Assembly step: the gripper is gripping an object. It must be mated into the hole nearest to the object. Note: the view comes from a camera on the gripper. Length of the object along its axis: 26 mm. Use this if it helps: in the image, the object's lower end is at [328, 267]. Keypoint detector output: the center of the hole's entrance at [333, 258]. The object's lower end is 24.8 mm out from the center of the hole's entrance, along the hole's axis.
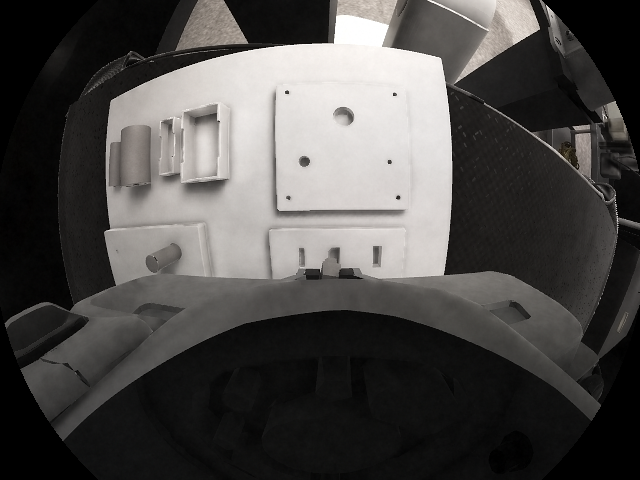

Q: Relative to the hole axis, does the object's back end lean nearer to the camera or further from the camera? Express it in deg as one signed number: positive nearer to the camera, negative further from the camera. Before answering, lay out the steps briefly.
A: If it were straight, the object would be seen about 21° from end-on
It's seen about 33° from end-on
Its back end leans 33 - 21 = 12° further from the camera, so its leading end points nearer to the camera
Final answer: -12

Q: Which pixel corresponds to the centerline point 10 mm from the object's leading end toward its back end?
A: [328, 275]

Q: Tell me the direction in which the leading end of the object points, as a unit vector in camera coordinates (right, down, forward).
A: [0.02, -0.44, 0.90]

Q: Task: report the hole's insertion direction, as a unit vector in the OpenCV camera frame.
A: [0.01, -0.23, 0.97]

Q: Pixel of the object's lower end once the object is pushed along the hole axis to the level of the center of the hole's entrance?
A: [327, 256]

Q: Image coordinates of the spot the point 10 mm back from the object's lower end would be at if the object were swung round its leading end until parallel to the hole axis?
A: [329, 272]
